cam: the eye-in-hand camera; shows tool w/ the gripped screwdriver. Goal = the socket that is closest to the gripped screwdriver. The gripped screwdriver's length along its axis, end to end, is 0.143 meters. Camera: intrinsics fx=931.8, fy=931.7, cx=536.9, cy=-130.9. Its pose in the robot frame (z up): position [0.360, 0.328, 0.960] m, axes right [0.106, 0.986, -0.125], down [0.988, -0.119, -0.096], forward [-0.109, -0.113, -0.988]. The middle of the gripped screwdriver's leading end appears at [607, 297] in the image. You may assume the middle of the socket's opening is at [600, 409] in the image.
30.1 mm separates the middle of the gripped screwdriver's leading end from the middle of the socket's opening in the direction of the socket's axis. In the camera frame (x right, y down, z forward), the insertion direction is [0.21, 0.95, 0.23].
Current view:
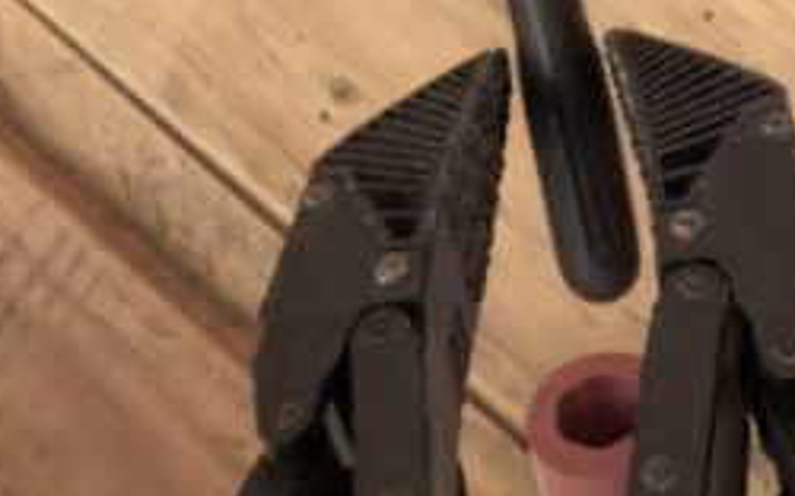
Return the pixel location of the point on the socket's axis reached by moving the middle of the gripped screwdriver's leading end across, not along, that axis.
[575, 300]
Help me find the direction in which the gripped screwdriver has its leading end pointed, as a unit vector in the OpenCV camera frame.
[0.20, 0.98, 0.07]
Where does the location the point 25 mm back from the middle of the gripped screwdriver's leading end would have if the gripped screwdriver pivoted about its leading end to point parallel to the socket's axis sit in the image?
[585, 200]
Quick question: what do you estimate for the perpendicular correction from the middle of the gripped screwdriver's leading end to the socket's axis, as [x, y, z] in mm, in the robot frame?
[0.4, -7.3, -0.3]
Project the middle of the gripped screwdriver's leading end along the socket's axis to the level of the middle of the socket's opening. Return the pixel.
[631, 406]
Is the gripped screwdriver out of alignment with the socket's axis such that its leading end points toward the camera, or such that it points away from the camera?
Toward
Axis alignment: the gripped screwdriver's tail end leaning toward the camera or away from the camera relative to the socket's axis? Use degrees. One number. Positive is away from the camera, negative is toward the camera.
9
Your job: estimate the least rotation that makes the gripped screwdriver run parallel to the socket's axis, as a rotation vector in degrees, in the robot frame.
[-1, 9, 0]
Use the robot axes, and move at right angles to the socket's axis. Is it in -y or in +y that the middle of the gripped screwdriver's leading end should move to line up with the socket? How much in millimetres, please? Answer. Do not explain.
7.3 mm -y
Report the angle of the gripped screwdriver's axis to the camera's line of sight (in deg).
61
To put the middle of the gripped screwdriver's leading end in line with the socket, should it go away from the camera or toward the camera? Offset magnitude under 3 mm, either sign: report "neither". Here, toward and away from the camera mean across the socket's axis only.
neither
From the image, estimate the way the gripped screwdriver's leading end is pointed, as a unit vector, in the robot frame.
[0.98, 0.08, -0.19]
